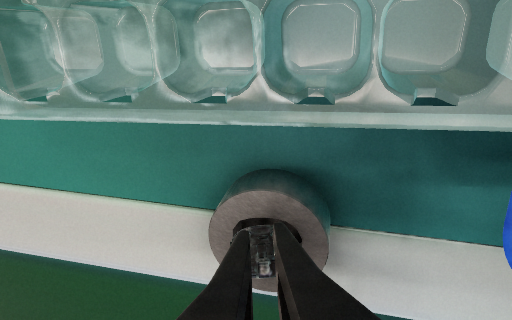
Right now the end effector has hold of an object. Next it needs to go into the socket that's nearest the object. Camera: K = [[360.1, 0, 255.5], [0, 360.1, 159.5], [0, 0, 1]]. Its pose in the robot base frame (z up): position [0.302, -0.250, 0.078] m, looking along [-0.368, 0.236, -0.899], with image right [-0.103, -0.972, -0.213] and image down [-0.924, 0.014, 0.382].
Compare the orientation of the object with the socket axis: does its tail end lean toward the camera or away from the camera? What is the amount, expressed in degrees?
Toward, 12°
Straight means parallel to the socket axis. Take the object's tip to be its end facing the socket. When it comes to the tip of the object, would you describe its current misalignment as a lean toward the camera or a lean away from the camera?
Away
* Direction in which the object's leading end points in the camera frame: [-0.02, -0.25, 0.97]
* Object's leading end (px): (263, 251)
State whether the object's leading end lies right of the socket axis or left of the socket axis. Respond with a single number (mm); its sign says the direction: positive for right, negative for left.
-0.3
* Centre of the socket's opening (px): (266, 244)
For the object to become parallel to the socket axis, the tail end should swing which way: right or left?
Left
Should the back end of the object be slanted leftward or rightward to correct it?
It should be slanted leftward.
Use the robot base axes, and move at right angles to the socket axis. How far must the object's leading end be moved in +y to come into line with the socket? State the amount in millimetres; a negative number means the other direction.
-0.4
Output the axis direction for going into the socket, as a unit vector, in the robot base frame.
[0.00, 0.00, -1.00]
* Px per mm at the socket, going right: 2.7
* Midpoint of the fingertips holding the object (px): (261, 242)
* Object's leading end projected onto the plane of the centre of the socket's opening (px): (265, 244)
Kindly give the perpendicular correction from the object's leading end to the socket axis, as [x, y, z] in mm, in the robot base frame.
[0.2, -0.4, 0.0]
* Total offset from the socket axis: 0.5 mm
